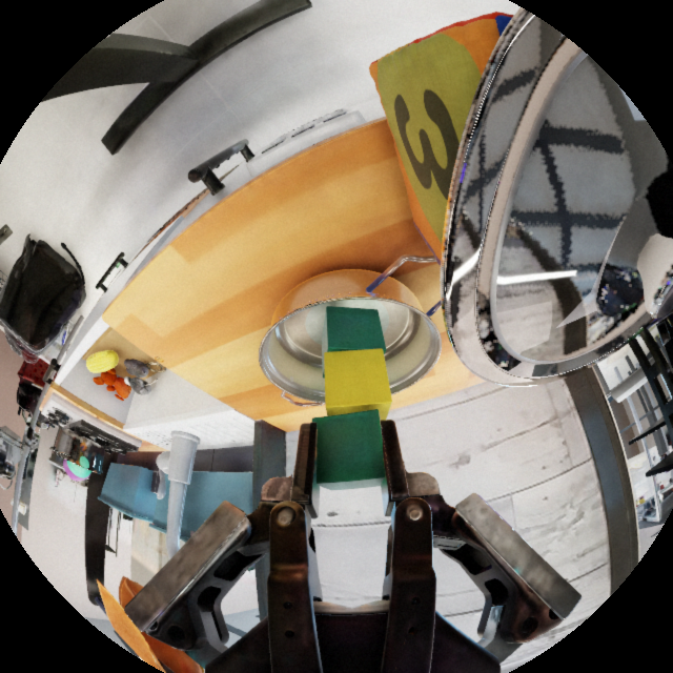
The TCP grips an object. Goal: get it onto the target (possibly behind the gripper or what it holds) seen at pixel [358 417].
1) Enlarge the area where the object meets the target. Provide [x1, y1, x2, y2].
[240, 380, 410, 550]
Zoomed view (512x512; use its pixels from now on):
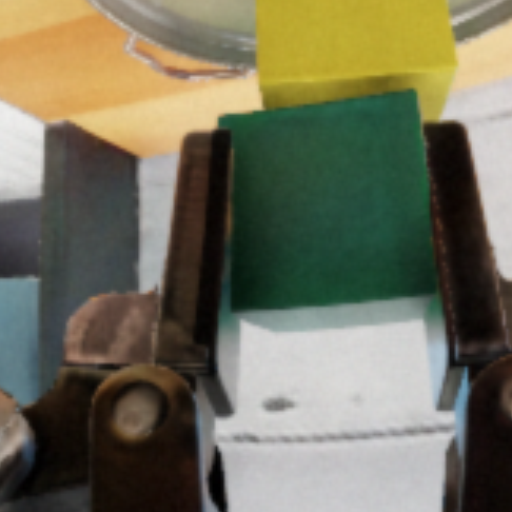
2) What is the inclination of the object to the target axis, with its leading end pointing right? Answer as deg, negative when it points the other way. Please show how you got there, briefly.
Leading end at (333, 135)
20 mm back along its center line: (341, 258)
If it were straight, that would be at (342, 258)
The difference has a component of 0.8 px left
At about 6.84 px/mm, that's 0.8 / 6.84 = 0.1 mm
Its back end leans asin(0.1 / 20) = 0° that way
So: 0
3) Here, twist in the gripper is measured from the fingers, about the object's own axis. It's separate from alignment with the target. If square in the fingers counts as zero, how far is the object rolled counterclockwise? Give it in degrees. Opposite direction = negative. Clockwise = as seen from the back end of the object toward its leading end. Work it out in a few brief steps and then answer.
Across its leading end, its midline runs from (244, 146) to (425, 121)
Square in the fingers, that would run from (240, 140) to (425, 127)
So it's rolled about 11° counterclockwise
So: 11
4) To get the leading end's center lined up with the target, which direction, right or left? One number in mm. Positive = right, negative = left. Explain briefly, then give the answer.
Leading end at (333, 135), target at (356, 114)
Gap along the axis ≈ 3.1 mm
Pushed straight on, it lands at (331, 117)
Its miss has a component of 24.7 px left
Scale that way ≈ 6.34 px/mm
Offset = 24.7 / 6.34 = 3.9 mm
So: 3.9
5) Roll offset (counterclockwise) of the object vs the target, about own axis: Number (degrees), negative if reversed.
11
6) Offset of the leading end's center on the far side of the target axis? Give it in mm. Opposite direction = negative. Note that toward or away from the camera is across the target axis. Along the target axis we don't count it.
0.3
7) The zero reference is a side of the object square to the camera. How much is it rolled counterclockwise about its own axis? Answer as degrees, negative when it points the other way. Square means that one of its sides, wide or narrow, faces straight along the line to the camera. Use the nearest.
10
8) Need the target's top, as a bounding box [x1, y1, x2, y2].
[256, 67, 461, 149]
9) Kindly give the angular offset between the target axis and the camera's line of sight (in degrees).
69°
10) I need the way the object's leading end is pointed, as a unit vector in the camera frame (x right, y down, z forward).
[-0.04, -0.76, 0.64]
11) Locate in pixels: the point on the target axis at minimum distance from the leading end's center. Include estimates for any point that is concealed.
(358, 132)
